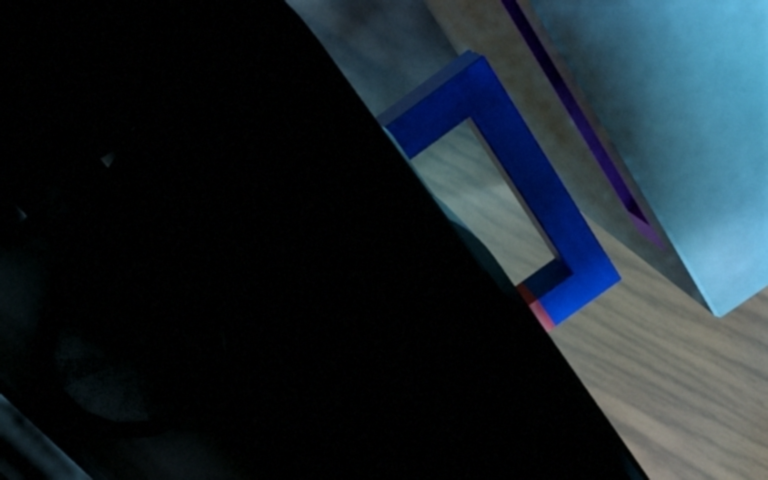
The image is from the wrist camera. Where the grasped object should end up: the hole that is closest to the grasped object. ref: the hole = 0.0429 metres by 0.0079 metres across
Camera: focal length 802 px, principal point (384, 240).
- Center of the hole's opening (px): (574, 111)
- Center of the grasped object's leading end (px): (548, 168)
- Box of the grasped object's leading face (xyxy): [468, 48, 622, 279]
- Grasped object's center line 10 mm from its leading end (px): (493, 208)
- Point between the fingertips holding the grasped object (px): (260, 371)
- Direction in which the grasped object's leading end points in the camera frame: [0.81, -0.59, -0.05]
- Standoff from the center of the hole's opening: 8.6 mm
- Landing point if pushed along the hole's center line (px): (597, 134)
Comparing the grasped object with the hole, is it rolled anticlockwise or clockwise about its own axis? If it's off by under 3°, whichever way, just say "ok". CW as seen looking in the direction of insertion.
ok
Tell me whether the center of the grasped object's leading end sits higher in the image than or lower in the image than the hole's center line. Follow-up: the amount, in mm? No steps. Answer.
4.7 mm lower
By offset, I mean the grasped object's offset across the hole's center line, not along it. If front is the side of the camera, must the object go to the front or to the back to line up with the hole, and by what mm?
To the back, 3.3 mm.
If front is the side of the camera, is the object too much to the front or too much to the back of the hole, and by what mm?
Too much to the front, 3.3 mm.
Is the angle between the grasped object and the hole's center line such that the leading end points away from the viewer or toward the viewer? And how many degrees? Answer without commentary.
1° away
